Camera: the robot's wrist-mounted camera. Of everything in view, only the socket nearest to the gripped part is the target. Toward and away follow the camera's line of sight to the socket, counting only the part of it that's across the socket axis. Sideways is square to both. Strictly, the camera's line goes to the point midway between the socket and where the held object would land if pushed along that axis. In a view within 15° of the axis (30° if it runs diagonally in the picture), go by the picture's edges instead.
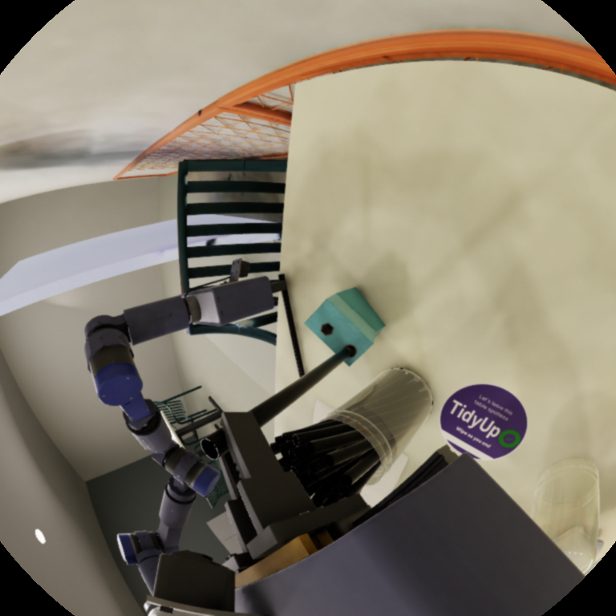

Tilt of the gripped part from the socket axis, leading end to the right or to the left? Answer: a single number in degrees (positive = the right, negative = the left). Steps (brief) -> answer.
Leading end at (344, 353)
50 mm back along its center line: (328, 366)
If it were straight, that would be at (336, 371)
The difference has a component of 9.2 px to the left
At about 1.1 px/mm, that's 9.2 / 1.1 = 8.4 mm
Its tail end leans asin(8.4 / 50) = 10° that way, so its leading end points to the right
Final answer: 10
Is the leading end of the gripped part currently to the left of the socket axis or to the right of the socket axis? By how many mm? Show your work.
Leading end at (344, 353), socket at (349, 351)
Gap along the axis ≈ 2.6 mm
Pushed straight in, it lands at (345, 352)
Its miss has a component of 3.5 px to the left
Scale that way ≈ 0.92 px/mm
Offset = 3.5 / 0.92 = 3.8 mm
Final answer: 3.8 mm left
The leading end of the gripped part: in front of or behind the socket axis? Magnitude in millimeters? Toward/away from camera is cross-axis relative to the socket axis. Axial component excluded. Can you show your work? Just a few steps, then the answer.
Leading end at (344, 353), socket at (349, 351)
Gap along the axis ≈ 2.6 mm
Pushed straight in, it lands at (345, 352)
Its miss has a component of 3.2 px away from the viewer
Scale that way ≈ 0.86 px/mm
Offset = 3.2 / 0.86 = 3.7 mm
Final answer: 3.7 mm behind
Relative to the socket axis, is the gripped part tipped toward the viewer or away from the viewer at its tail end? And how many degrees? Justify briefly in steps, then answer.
Leading end at (344, 353)
50 mm back along its center line: (328, 366)
If it were straight, that would be at (336, 371)
The difference has a component of 0.7 px toward the viewer
At about 1.0 px/mm, that's 0.7 / 1.0 = 0.7 mm
Its tail end leans asin(0.7 / 50) = 1° that way, so its leading end points away from the viewer
Final answer: 1 degree toward
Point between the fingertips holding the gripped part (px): (232, 426)
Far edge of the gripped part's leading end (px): (342, 358)
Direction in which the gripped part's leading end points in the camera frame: [0.43, -0.08, 0.90]
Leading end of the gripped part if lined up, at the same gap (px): (349, 352)
